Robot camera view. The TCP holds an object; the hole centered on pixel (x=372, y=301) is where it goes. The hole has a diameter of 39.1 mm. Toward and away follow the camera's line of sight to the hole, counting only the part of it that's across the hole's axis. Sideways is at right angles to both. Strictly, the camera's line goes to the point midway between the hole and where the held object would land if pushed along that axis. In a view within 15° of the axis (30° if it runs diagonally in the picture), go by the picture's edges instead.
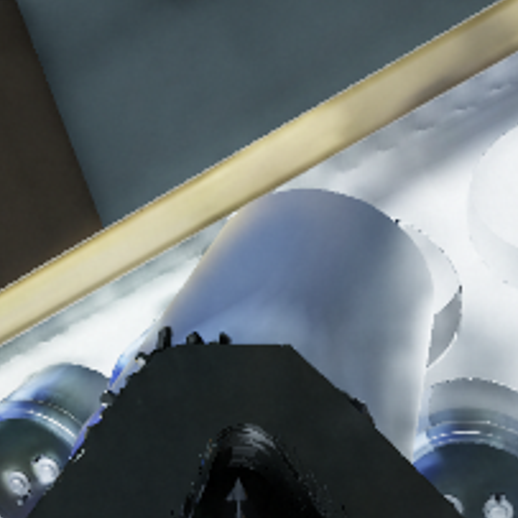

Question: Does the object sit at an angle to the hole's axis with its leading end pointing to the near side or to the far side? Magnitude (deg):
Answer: Near side, 12 deg

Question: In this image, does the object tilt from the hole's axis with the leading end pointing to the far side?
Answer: No

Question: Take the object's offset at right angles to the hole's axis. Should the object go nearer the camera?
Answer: No

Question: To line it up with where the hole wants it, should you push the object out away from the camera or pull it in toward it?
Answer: Push out

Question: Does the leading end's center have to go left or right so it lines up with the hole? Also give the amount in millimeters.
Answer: Right, 10 mm

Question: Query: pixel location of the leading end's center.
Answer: (319, 288)

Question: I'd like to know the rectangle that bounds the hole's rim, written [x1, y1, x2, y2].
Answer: [288, 216, 461, 382]

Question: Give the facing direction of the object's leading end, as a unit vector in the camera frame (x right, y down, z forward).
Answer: [0.24, -0.44, 0.86]

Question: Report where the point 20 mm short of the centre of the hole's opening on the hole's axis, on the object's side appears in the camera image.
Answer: (358, 336)

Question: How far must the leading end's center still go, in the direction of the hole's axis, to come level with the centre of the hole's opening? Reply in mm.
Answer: 42 mm

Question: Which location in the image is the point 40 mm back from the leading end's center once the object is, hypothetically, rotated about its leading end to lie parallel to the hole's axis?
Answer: (249, 403)

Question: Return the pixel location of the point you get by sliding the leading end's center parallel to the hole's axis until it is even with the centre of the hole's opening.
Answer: (359, 224)

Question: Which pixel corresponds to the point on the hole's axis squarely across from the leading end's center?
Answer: (337, 388)
